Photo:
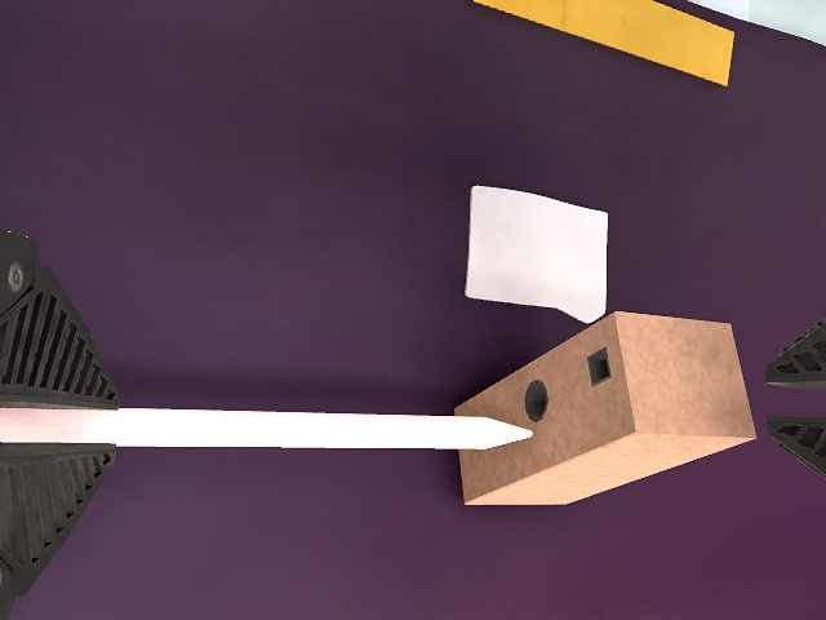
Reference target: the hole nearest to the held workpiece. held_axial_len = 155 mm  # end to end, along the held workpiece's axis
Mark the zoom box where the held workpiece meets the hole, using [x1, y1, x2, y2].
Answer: [450, 360, 610, 520]
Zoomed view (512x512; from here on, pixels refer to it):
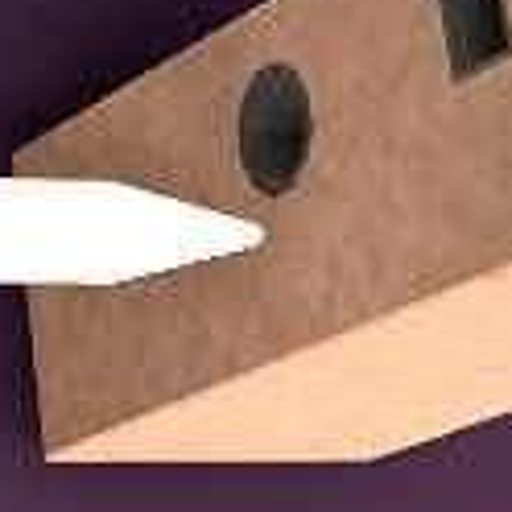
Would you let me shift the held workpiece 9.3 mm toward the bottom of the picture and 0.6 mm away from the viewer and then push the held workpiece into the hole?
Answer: Not yet. That move goes the wrong way. Shift the held workpiece 9.3 mm toward the top of the picture and 0.6 mm away from the viewer. Then push it straight in.
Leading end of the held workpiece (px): (261, 234)
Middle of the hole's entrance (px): (274, 128)
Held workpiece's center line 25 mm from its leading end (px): (9, 230)
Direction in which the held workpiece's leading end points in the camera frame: [0.90, 0.07, 0.42]
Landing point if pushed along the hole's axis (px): (275, 234)
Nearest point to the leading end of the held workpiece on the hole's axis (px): (260, 128)
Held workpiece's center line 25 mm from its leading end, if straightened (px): (11, 225)
